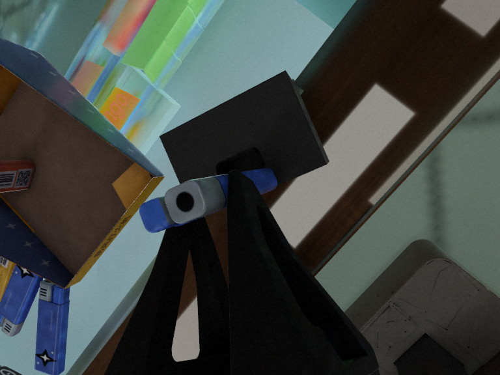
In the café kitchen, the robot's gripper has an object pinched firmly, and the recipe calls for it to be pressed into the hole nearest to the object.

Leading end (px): (254, 185)
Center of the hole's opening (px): (239, 166)
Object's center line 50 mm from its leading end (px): (213, 196)
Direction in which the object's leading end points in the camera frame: [0.33, -0.10, 0.94]
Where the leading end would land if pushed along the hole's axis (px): (259, 183)
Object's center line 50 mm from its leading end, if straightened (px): (224, 197)
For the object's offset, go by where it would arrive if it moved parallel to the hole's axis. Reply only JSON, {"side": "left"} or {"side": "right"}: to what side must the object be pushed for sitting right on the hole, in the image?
{"side": "left"}
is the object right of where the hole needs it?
yes
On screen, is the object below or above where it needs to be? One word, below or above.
below
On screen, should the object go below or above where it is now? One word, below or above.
above
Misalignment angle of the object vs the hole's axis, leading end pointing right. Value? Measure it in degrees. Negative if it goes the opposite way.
5.4
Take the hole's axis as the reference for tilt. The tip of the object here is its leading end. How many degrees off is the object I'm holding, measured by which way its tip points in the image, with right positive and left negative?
5.4°
